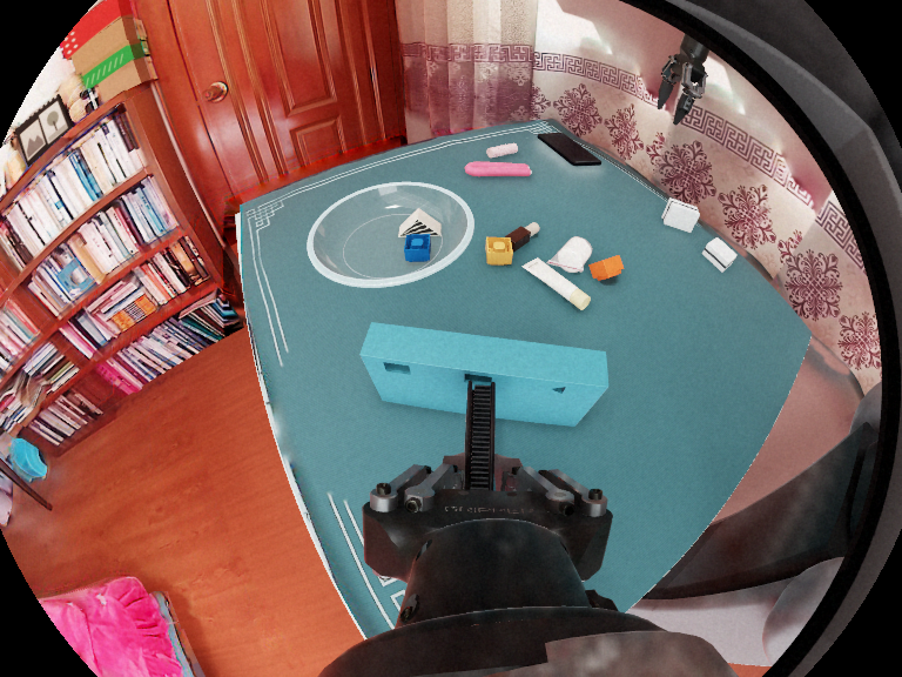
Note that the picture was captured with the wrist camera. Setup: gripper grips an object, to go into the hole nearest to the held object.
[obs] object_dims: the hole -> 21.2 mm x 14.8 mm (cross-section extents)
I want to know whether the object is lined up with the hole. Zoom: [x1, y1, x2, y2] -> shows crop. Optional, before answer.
[390, 340, 520, 470]
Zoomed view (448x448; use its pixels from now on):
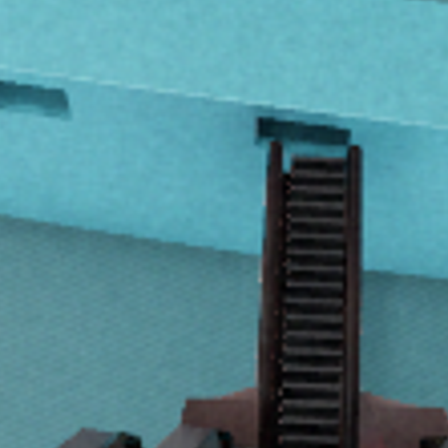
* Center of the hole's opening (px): x=302, y=138
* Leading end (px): x=313, y=155
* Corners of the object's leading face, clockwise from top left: x=269, y=138, x=363, y=143, x=356, y=171, x=266, y=166
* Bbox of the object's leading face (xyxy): [266, 138, 363, 171]
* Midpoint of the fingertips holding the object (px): x=306, y=397
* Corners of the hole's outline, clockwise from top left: x=255, y=116, x=352, y=129, x=346, y=158, x=255, y=146
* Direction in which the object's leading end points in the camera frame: [0.07, -0.83, 0.56]
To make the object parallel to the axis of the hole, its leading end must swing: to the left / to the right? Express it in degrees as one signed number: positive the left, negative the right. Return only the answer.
-6
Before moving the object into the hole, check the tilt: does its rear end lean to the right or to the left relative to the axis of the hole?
Right
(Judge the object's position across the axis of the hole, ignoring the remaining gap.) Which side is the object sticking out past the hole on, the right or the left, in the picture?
right
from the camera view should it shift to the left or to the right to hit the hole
to the left
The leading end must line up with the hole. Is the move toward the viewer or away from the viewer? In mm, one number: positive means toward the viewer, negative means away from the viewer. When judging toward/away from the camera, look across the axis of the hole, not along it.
-0.4
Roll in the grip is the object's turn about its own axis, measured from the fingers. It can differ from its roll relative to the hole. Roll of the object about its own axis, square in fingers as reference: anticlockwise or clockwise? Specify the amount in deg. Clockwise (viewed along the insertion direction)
Clockwise, 1°
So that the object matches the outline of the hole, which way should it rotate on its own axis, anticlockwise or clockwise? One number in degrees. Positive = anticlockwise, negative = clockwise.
1
